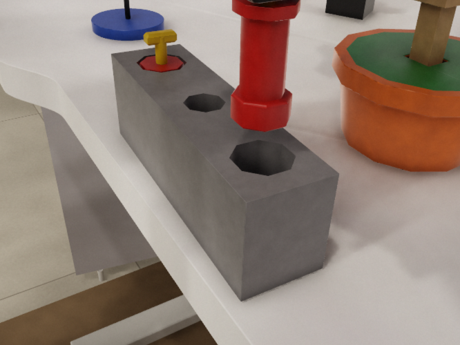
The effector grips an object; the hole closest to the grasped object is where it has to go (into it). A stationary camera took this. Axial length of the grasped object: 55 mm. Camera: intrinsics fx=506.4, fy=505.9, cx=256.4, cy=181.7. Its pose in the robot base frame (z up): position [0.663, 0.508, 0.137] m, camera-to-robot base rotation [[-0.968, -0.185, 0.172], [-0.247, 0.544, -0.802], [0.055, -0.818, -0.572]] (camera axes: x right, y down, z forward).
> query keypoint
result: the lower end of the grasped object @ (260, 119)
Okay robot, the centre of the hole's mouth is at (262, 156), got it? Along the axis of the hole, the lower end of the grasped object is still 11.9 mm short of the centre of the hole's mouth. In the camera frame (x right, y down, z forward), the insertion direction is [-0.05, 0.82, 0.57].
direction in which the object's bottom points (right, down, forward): [-0.04, 0.82, 0.57]
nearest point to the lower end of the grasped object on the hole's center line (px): (265, 126)
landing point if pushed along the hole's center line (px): (258, 148)
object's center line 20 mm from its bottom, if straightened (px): (264, 62)
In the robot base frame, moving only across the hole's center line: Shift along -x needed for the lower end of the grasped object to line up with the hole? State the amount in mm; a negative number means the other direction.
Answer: 2.7
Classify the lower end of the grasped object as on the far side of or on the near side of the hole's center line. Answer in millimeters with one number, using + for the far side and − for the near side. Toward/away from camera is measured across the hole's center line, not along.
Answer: 5.1
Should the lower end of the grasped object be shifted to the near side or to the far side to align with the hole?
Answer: near side
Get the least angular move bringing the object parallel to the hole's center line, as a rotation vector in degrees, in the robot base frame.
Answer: [0, -1, 0]
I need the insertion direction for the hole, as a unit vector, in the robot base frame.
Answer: [0.00, 0.00, -1.00]
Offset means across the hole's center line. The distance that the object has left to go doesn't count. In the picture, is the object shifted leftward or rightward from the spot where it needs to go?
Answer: It's shifted leftward.
